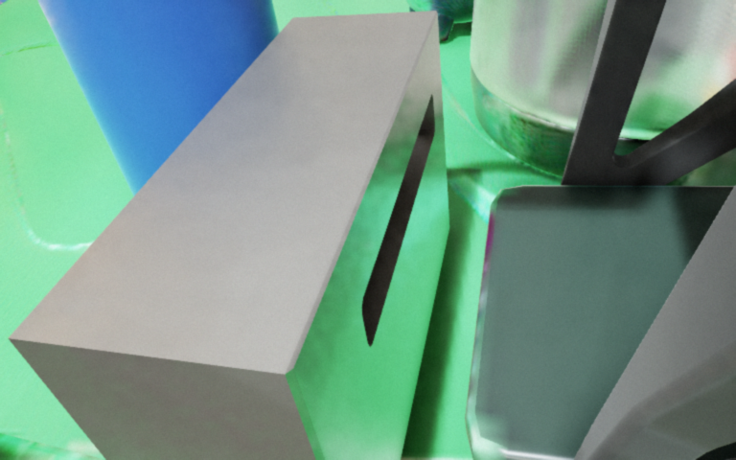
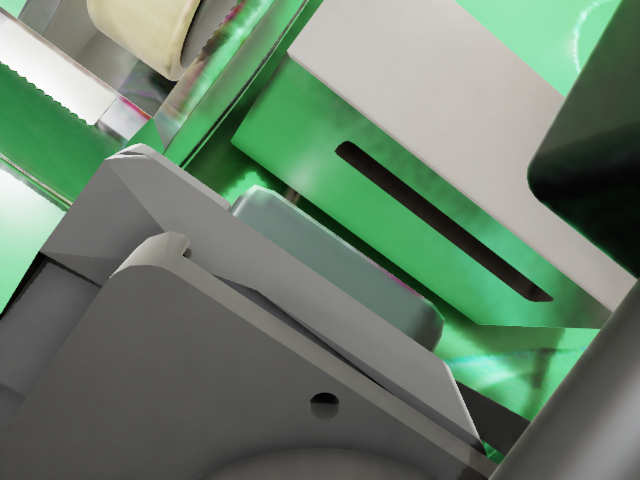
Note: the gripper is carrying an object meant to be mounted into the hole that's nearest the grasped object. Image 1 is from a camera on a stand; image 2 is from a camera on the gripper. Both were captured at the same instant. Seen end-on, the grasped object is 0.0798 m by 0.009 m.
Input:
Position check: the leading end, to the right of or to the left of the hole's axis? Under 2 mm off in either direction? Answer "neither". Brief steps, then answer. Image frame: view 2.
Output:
Leading end at x=353, y=250, hole at x=446, y=227
Gap along the axis ≈ 18.9 mm
Pushed straight in, it lands at x=381, y=203
Its miss has a component of 67.0 px left
Scale that way ≈ 3.14 px/mm
Offset = 67.0 / 3.14 = 21.3 mm
Answer: left

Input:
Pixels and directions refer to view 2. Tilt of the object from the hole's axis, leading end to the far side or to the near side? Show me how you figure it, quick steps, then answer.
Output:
Leading end at x=353, y=250
10 mm back along its center line: x=338, y=276
If it were straight, that would be at x=337, y=275
The difference has a component of 0.2 px to the near side
At about 0.78 px/mm, that's 0.2 / 0.78 = 0.3 mm
Its back end leans asin(0.3 / 10) = 2° that way, so its leading end points to the far side
Answer: far side

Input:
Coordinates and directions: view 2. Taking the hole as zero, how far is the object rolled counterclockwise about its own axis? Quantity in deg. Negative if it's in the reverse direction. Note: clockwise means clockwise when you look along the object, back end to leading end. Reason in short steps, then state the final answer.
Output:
Across its leading end, its midline runs from x=260, y=184 to x=439, y=311
Matched to the hole, that would run from x=260, y=184 to x=438, y=311
So it's rolled about 1° counterclockwise
Answer: 1

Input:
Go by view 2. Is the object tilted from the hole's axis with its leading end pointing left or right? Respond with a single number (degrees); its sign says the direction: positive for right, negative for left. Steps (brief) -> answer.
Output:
Leading end at x=353, y=250
10 mm back along its center line: x=338, y=276
If it were straight, that would be at x=337, y=275
The difference has a component of 0.6 px right
At about 3.16 px/mm, that's 0.6 / 3.16 = 0.2 mm
Its back end leans asin(0.2 / 10) = 1° that way, so its leading end points left
Answer: -1

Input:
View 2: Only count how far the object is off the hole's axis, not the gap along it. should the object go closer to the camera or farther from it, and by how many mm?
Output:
closer to the camera, 9.5 mm

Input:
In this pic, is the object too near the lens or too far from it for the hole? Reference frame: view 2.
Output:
Too far
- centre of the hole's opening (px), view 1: x=407, y=197
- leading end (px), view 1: x=480, y=300
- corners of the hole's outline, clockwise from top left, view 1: x=432, y=90, x=435, y=131, x=369, y=352, x=360, y=306
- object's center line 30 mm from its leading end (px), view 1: x=622, y=308
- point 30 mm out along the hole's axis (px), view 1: x=536, y=202
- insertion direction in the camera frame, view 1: [-0.96, -0.05, 0.27]
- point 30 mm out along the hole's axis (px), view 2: x=399, y=308
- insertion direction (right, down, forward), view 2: [0.52, -0.81, 0.27]
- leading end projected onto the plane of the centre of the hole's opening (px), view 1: x=399, y=293
